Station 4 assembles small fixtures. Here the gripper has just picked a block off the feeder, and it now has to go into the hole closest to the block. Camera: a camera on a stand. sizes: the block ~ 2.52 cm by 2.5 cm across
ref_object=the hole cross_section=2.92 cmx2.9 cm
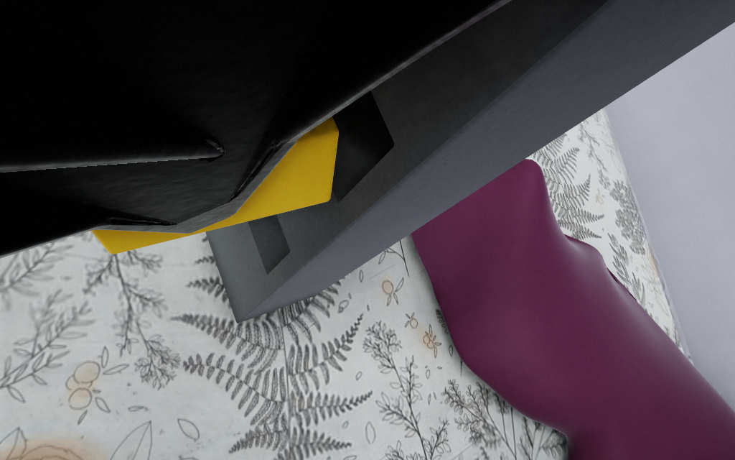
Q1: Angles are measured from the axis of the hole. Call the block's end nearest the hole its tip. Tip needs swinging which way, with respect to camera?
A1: Away from the camera.
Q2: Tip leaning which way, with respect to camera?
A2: Toward the camera.
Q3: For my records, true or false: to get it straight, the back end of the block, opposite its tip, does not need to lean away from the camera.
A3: True
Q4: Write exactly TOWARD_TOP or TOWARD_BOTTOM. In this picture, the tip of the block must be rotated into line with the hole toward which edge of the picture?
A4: TOWARD_BOTTOM
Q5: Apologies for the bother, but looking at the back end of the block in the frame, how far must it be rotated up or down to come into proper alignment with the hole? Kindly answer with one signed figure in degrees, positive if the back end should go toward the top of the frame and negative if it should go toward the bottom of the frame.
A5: +4.3°
